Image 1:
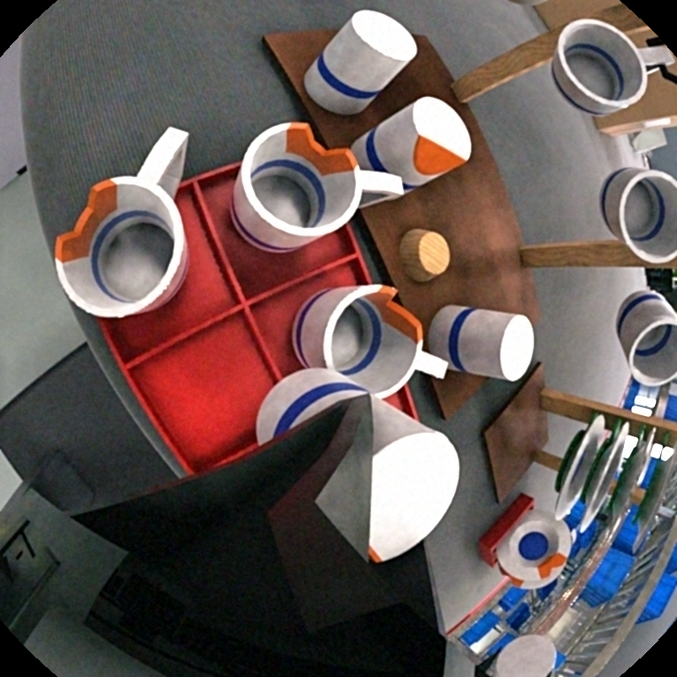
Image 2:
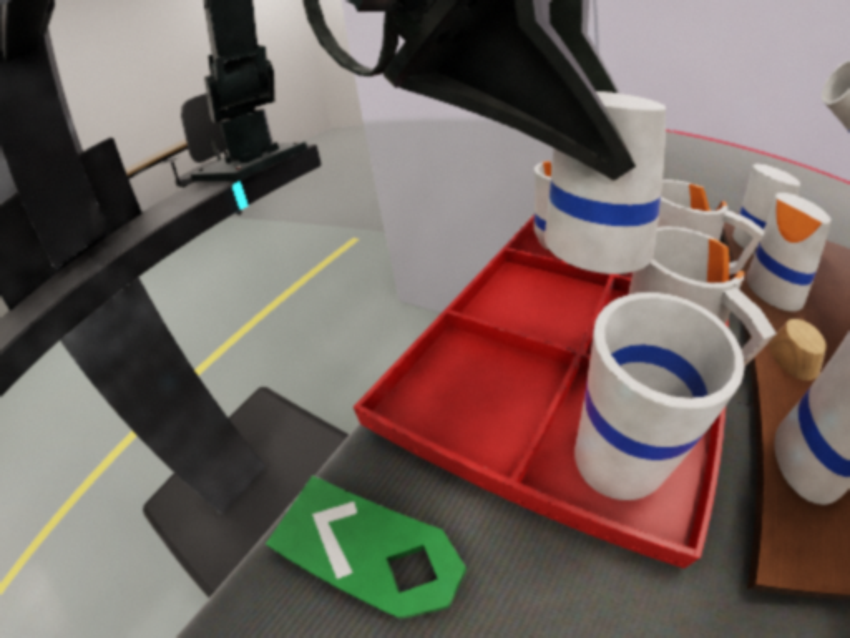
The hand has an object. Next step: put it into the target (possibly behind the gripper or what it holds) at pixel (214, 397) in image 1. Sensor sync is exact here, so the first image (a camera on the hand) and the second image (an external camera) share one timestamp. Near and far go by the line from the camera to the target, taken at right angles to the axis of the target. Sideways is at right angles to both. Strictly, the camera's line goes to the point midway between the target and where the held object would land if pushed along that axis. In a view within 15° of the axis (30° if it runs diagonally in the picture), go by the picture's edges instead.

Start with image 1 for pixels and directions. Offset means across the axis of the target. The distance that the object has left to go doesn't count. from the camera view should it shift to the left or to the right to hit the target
to the left
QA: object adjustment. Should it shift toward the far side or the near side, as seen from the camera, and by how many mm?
Near side, 17.3 mm
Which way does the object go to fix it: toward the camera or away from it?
Toward the camera, 17.3 mm.
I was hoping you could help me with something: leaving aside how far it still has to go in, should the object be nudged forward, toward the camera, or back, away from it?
forward
